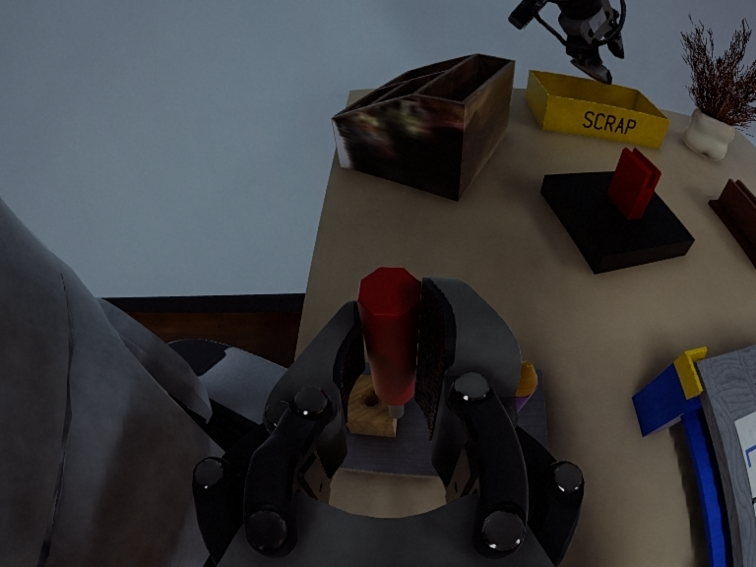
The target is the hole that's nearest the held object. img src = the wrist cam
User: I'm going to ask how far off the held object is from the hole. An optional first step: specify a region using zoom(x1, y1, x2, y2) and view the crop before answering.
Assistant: zoom(340, 350, 450, 460)
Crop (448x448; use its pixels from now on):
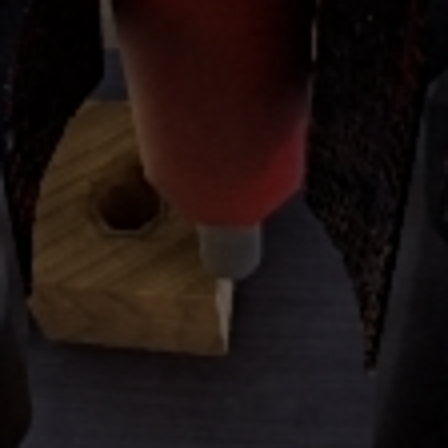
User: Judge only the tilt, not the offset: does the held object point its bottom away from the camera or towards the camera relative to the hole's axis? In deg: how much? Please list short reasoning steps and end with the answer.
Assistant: Bottom at x=231, y=253
50 mm back along its center line: x=224, y=124
If it were straight, that would be at x=215, y=114
The difference has a component of 11.6 px towards the camera
At about 8.25 px/mm, that's 11.6 / 8.25 = 1.4 mm
Its top leans asin(1.4 / 50) = 2° that way, so its bottom points away from the camera
Answer: 2 deg away
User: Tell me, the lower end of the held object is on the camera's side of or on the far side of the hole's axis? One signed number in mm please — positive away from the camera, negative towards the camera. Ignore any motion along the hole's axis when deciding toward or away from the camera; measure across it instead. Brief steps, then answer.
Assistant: Bottom at x=231, y=253, hole at x=126, y=194
Gap along the axis ≈ 4.6 mm
Pushed straight in, it lands at x=232, y=262
Its miss has a component of 88.1 px towards the camera
Scale that way ≈ 6.39 px/mm
Offset = 88.1 / 6.39 = 13.8 mm
Answer: -13.8
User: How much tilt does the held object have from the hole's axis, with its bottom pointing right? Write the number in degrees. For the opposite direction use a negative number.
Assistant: -1
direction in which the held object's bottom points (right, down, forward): [0.06, 0.60, 0.80]
